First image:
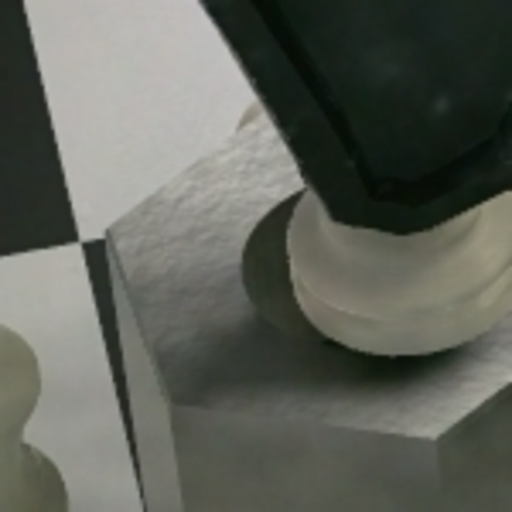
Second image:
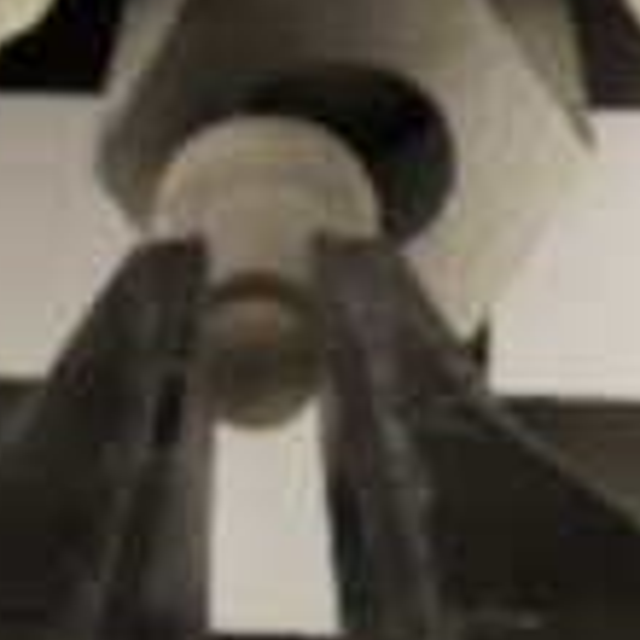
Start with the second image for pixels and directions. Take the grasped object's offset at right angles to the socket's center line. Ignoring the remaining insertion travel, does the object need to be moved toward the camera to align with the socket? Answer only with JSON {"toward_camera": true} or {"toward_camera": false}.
{"toward_camera": true}
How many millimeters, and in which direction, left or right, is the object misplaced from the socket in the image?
5.1 mm, left
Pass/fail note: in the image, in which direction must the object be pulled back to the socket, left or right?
Right
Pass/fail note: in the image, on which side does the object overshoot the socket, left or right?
Left
